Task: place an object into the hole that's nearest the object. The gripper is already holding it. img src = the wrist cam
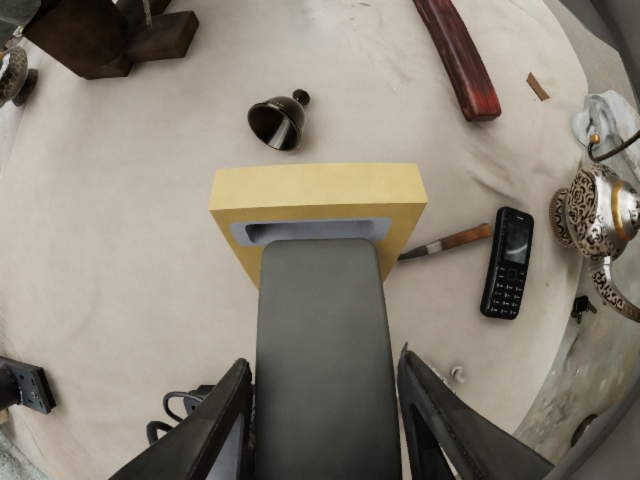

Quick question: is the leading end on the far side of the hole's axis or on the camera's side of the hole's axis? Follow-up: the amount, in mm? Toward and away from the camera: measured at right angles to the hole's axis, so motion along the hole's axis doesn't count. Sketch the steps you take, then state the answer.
Leading end at (319, 243), hole at (310, 232)
Gap along the axis ≈ 1.9 mm
Pushed straight in, it lands at (318, 240)
Its miss has a component of 7.9 px away from the camera
Scale that way ≈ 1.04 px/mm
Offset = 7.9 / 1.04 = 7.6 mm
Final answer: 7.6 mm to the far side

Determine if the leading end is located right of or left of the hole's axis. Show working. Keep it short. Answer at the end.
Leading end at (319, 243), hole at (310, 232)
Gap along the axis ≈ 1.9 mm
Pushed straight in, it lands at (318, 240)
Its miss has a component of 8.3 px right
Scale that way ≈ 2.1 px/mm
Offset = 8.3 / 2.1 = 4.0 mm
Final answer: right

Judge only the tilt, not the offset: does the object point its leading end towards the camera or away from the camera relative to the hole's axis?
away

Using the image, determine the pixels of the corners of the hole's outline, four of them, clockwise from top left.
(243, 224), (376, 219), (370, 239), (251, 244)

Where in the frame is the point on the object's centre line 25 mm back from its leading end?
(321, 291)

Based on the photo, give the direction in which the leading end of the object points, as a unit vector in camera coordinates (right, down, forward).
[-0.04, -0.83, 0.55]

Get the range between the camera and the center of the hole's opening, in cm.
13.1 cm
